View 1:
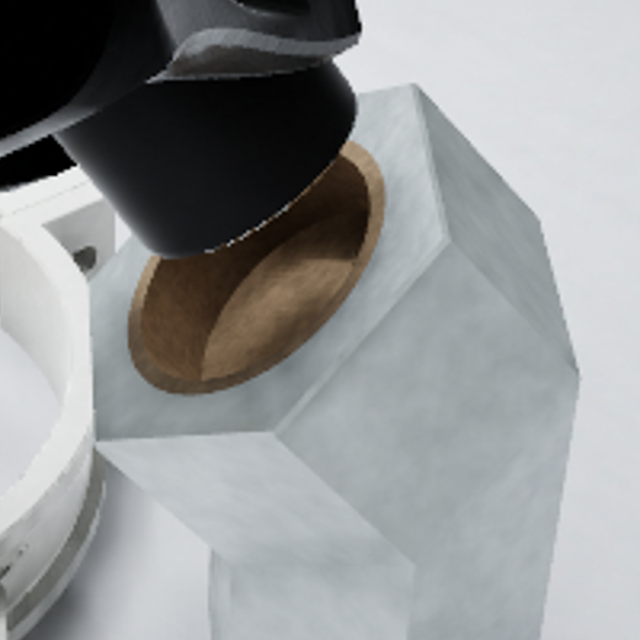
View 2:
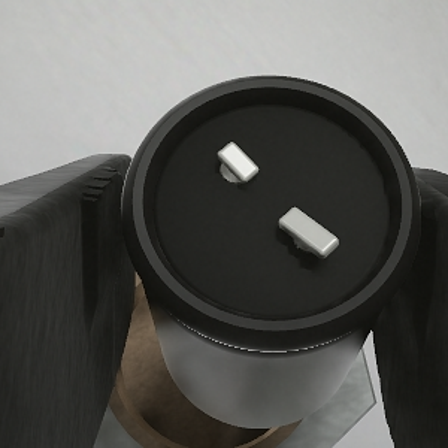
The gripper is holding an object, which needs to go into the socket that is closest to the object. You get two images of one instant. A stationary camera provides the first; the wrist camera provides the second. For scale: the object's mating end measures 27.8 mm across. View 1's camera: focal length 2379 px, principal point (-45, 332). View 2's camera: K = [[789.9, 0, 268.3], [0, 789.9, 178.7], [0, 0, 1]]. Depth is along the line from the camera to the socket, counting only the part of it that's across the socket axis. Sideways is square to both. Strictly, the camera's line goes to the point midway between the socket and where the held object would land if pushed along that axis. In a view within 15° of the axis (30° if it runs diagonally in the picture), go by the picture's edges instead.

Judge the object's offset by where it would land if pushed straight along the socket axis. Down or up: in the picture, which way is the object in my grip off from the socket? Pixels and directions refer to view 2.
up

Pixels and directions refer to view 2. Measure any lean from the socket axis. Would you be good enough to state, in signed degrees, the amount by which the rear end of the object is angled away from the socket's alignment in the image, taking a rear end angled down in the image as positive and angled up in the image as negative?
-11.8°

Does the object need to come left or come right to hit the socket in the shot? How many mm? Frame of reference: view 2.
Left, 6.9 mm
